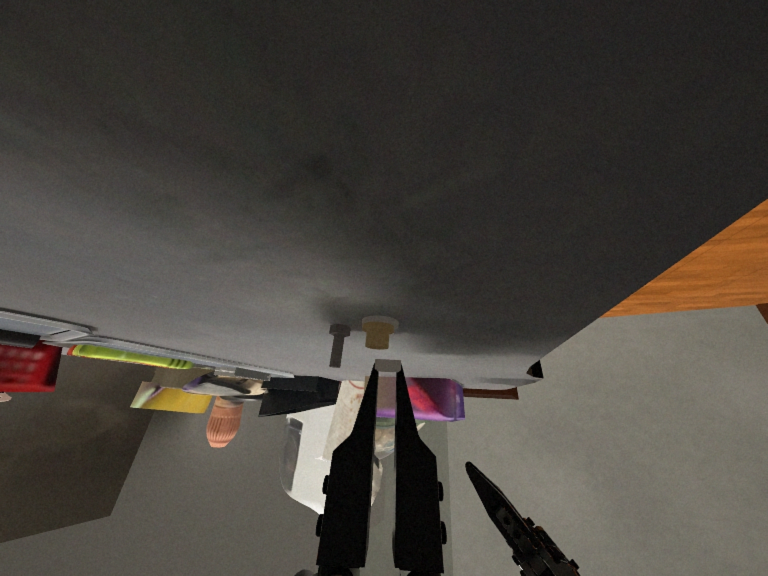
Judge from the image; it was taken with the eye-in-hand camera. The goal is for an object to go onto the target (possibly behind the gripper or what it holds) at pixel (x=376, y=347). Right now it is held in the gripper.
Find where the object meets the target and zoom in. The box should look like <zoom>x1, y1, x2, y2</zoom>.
<zoom>350, 310, 450, 410</zoom>
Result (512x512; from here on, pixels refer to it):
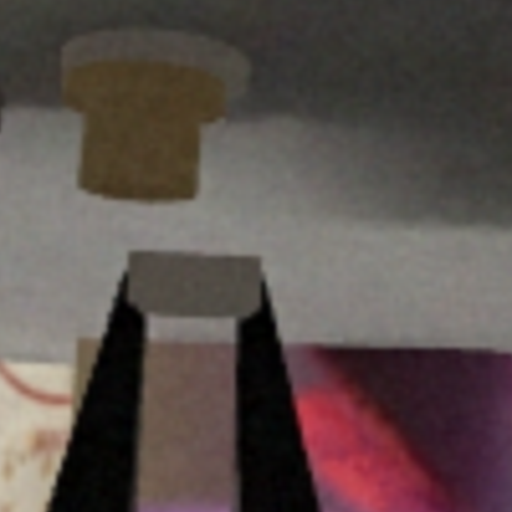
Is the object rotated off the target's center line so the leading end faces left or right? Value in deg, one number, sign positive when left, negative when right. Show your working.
Leading end at (195, 254)
10 mm back along its center line: (189, 377)
If it were straight, that would be at (188, 377)
The difference has a component of 2.1 px right
At about 11.89 px/mm, that's 2.1 / 11.89 = 0.2 mm
Its rear end leans asin(0.2 / 10) = 1° that way, so its leading end points left
So: 1
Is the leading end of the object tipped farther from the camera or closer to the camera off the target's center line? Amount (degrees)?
closer, 8°
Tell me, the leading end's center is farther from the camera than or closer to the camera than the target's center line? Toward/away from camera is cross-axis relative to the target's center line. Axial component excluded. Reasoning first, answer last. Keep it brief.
Leading end at (195, 254), target at (137, 190)
Gap along the axis ≈ 3.5 mm
Pushed straight on, it lands at (197, 213)
Its miss has a component of 19.0 px farther from the camera
Scale that way ≈ 2.29 px/mm
Offset = 19.0 / 2.29 = 8.3 mm
So: farther
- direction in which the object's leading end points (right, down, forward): [0.05, -0.95, 0.30]
